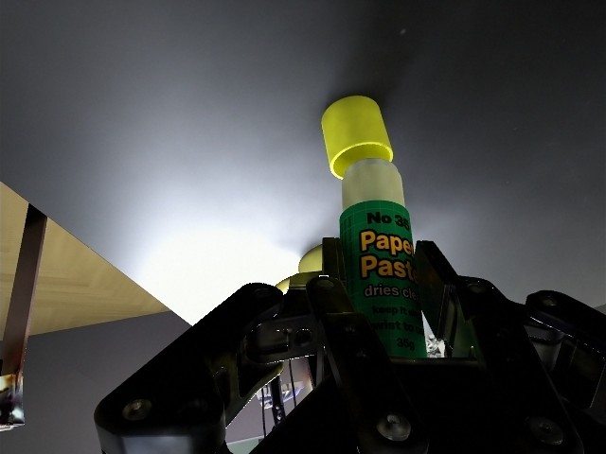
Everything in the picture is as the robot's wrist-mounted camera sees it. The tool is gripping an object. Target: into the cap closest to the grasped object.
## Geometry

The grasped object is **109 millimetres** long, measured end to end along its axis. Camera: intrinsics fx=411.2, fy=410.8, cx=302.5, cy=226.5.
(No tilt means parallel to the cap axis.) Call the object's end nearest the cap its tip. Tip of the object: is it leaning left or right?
Right.
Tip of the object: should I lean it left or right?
Left.
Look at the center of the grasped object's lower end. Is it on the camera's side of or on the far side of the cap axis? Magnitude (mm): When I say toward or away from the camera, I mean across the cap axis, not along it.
2.7 mm to the camera's side
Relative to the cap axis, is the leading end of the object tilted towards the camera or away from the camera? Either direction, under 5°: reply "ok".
away
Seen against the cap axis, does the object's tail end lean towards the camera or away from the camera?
towards
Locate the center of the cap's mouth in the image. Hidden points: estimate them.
(361, 162)
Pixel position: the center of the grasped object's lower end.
(370, 174)
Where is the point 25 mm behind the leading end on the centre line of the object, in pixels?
(374, 220)
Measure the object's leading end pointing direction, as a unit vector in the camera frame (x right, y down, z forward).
[0.03, -0.86, 0.52]
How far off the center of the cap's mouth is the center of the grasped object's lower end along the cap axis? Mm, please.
9.6 mm
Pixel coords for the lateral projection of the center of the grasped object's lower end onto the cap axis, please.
(365, 179)
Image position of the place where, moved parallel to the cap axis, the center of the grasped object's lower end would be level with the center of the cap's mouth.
(366, 157)
